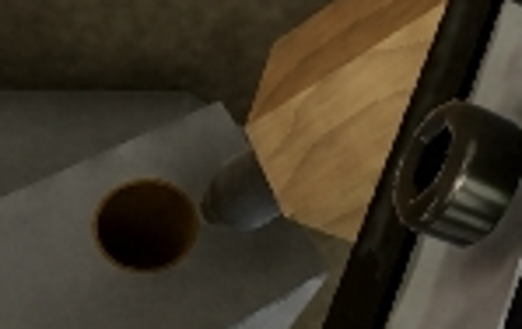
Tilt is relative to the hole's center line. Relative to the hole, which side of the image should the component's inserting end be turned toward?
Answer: Right
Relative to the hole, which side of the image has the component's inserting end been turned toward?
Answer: Left
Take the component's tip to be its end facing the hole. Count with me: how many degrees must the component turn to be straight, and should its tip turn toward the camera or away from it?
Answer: 7 degrees, toward the camera.
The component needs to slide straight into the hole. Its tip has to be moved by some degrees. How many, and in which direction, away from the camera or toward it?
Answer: 7 degrees, toward the camera.
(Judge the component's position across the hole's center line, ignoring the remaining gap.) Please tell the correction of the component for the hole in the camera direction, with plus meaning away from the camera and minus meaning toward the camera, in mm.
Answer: -4.0 mm
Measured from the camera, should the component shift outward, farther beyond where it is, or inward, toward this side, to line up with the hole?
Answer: Inward
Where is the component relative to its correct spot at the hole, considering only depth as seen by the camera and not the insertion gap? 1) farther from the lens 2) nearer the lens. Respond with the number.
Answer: 1
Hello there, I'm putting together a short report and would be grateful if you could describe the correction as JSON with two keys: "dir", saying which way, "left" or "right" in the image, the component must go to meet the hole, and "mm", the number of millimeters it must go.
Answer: {"dir": "left", "mm": 5.7}
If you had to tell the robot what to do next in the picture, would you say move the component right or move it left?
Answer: I'd say move it left.
